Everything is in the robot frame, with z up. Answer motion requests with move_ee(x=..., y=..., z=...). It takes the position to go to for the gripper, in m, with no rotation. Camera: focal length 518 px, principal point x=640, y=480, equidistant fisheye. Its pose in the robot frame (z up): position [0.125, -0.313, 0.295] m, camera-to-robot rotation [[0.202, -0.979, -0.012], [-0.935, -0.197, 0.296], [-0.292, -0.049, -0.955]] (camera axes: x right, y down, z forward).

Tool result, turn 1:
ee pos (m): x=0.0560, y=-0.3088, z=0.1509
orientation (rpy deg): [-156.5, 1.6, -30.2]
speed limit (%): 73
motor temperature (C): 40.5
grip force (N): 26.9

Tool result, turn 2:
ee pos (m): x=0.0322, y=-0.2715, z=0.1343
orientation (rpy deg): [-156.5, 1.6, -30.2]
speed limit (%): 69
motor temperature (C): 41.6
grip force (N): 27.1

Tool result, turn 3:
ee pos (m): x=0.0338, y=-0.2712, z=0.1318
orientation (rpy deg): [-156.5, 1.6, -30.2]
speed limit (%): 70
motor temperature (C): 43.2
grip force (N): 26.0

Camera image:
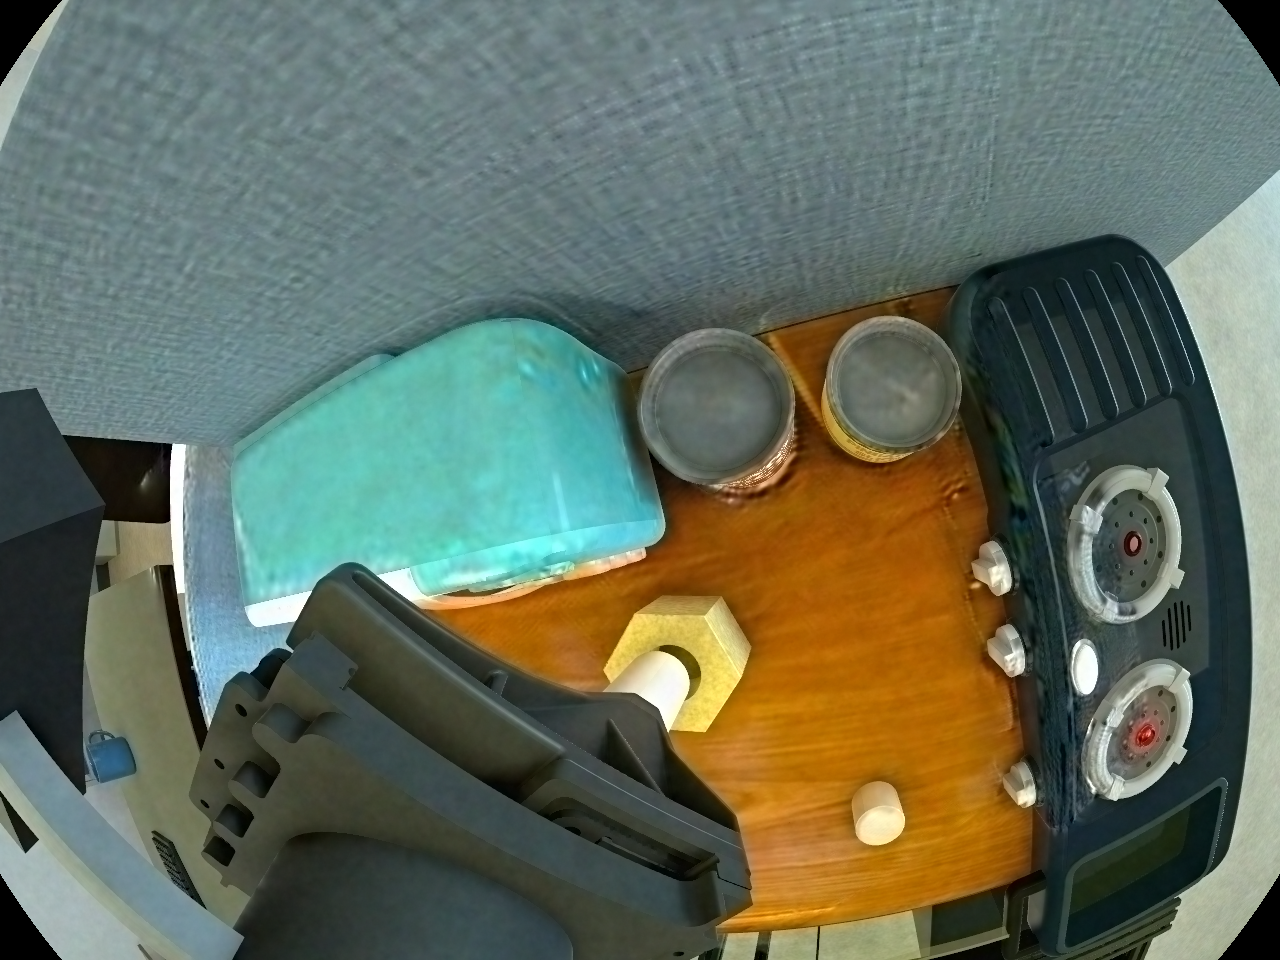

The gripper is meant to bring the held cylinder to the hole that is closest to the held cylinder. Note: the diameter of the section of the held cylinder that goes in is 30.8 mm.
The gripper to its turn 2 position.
move_ee(x=0.0322, y=-0.2715, z=0.1343)

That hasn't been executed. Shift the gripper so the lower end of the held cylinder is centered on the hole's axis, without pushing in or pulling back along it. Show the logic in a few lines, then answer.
Now at x=0.0338, y=-0.2712, z=0.1318
Move by x=-0.0008, y=-0.0024, z=0.0000
x: 0.0338 - 0.0008 = 0.0330
y: -0.2712 - 0.0024 = -0.2736
z: 0.1318 + 0.0000 = 0.1318
So: move_ee(x=0.0330, y=-0.2736, z=0.1318)
